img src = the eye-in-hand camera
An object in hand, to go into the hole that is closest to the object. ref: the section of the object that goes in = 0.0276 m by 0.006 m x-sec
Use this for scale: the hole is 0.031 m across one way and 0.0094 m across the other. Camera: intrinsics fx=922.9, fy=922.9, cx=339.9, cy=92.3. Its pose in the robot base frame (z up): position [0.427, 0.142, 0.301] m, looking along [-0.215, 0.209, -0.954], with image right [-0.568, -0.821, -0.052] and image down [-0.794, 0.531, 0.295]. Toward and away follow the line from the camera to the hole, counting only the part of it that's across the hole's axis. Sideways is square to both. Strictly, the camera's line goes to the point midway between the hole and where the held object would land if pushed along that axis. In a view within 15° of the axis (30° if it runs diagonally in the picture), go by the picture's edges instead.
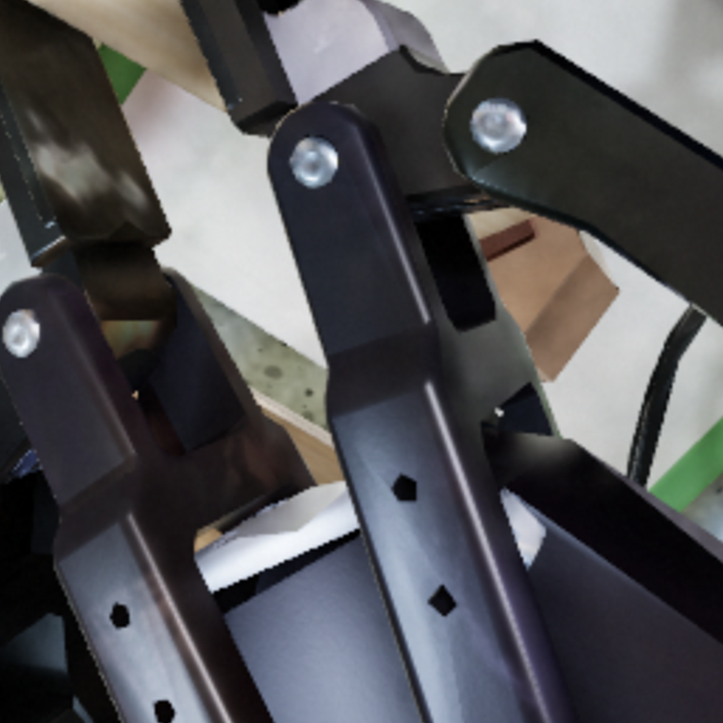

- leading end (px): (511, 215)
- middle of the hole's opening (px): (479, 249)
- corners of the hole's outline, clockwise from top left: (426, 260), (524, 209), (536, 237), (434, 288)
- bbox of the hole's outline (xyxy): [426, 209, 536, 288]
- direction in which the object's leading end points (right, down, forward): [0.51, 0.34, 0.79]
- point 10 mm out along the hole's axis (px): (463, 232)
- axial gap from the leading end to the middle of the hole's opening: 15.9 mm
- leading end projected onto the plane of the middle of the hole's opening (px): (535, 242)
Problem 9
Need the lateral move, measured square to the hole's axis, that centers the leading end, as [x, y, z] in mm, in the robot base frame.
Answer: [3.5, 14.3, -6.1]
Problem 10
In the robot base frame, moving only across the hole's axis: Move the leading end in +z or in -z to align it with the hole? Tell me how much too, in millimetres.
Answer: -z, 6.1 mm
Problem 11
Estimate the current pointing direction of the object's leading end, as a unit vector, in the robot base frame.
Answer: [-0.73, -0.08, -0.68]
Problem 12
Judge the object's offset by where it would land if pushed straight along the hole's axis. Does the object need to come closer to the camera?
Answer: No.
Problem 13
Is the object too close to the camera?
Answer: Yes.
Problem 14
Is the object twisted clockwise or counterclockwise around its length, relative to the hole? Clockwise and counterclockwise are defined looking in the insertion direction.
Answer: clockwise
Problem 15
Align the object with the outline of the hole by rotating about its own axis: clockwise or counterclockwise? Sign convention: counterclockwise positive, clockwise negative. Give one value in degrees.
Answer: +5
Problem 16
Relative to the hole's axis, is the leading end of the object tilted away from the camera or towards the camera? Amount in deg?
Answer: away, 12 deg
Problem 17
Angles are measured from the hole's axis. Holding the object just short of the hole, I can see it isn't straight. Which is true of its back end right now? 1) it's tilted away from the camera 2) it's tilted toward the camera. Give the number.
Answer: 2
